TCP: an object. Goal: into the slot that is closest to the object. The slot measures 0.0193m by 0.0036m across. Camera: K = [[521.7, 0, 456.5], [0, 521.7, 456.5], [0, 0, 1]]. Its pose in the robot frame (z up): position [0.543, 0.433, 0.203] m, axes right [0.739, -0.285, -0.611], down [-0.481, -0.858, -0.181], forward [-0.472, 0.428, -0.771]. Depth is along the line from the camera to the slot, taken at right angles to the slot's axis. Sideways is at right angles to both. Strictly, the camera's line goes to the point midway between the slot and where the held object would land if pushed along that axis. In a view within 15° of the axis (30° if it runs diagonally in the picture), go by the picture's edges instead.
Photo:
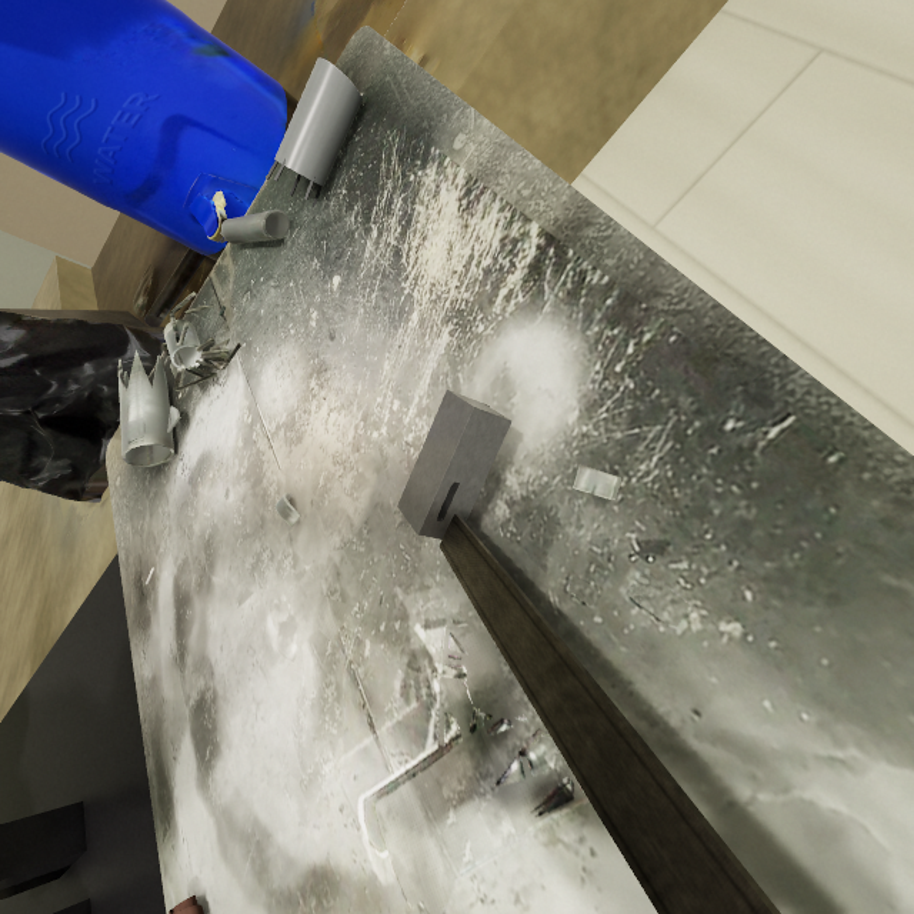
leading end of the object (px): (448, 530)
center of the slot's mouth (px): (447, 501)
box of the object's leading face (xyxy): [439, 513, 458, 547]
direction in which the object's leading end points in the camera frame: [-0.36, -0.39, 0.85]
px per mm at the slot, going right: 2.3
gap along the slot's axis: 2.4 mm
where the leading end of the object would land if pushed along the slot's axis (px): (446, 528)

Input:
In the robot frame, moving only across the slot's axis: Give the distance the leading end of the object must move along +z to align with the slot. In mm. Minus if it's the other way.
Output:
5.6

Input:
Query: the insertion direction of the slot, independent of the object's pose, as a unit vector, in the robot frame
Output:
[-0.52, 0.79, -0.32]

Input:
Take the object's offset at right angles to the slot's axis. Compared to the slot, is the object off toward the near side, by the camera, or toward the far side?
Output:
Toward the far side, 10.4 mm.

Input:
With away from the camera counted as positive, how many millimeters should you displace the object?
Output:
-10.4 mm

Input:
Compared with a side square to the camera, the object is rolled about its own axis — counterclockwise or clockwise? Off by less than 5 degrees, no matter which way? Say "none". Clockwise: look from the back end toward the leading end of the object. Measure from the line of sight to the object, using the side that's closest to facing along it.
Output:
counterclockwise

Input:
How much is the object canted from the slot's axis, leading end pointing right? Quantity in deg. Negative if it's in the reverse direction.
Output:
3

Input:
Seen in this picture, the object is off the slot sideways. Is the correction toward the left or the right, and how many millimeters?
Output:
Toward the right, 8.0 mm

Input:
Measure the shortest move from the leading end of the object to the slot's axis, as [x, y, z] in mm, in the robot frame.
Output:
[8.7, 8.1, 5.6]
